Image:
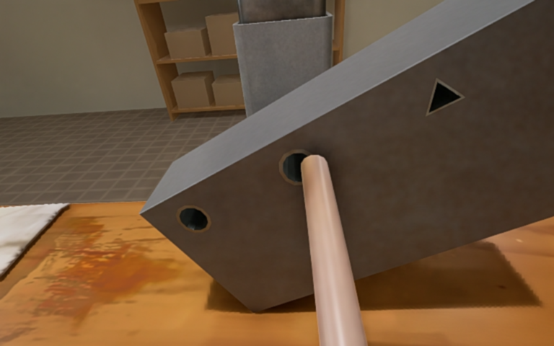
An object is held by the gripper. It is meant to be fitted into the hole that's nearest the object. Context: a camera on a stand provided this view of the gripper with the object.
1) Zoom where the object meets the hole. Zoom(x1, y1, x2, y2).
zoom(210, 100, 370, 260)
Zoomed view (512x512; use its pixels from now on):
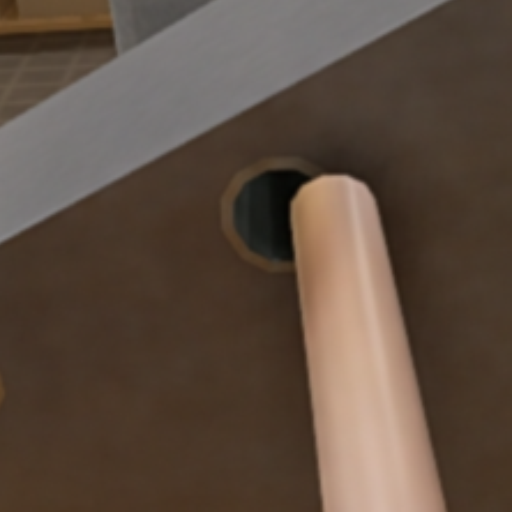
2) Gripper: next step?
Swing the object's tail end 7° closer to the camera, pivoting on its leading end. Move the object 5.1 mm left and 2.3 mm farther from the camera. Then slide it straight in.
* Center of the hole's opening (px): (283, 217)
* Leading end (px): (332, 207)
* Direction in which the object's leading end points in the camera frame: [0.00, -0.64, 0.77]
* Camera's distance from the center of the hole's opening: 9.5 cm
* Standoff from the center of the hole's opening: 2.7 mm
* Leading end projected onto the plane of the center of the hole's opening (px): (330, 193)
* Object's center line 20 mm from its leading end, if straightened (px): (351, 335)
